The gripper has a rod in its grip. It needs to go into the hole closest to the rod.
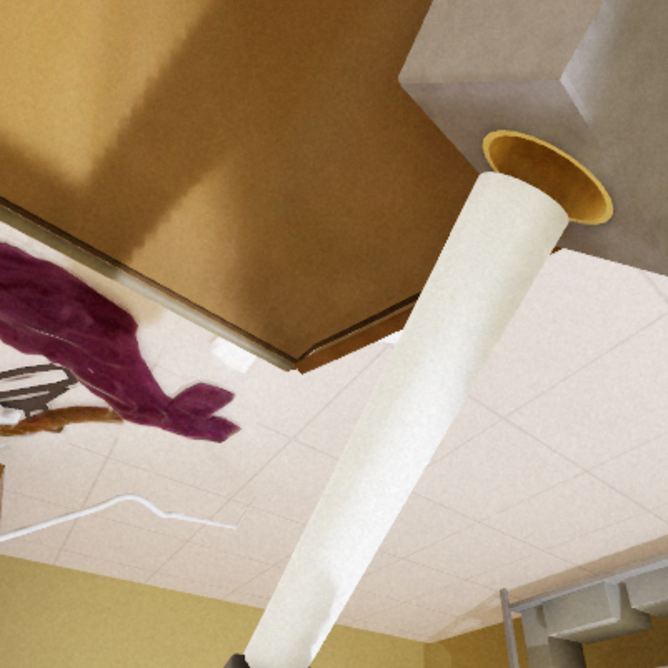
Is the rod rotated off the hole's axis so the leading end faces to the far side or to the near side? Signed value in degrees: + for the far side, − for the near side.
-1
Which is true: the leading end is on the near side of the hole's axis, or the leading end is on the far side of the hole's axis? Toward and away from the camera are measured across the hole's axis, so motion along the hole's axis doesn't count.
Far side
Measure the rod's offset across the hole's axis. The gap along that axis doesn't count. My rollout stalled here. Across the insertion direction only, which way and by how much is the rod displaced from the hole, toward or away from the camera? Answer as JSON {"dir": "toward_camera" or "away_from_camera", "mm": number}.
{"dir": "away_from_camera", "mm": 4}
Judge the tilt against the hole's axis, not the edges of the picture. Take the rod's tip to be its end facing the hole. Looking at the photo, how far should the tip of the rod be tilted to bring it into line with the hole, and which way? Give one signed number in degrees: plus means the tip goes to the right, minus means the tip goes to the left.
3°
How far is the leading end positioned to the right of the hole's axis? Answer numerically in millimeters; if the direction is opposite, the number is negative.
-2
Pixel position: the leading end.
x=523, y=200
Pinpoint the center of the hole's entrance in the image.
x=545, y=180
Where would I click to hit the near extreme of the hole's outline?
x=562, y=155
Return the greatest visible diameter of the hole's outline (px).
135 px
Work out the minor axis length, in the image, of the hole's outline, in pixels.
54 px
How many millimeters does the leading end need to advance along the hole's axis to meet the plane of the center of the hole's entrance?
3 mm
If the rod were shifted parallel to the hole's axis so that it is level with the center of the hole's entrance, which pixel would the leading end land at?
x=533, y=183
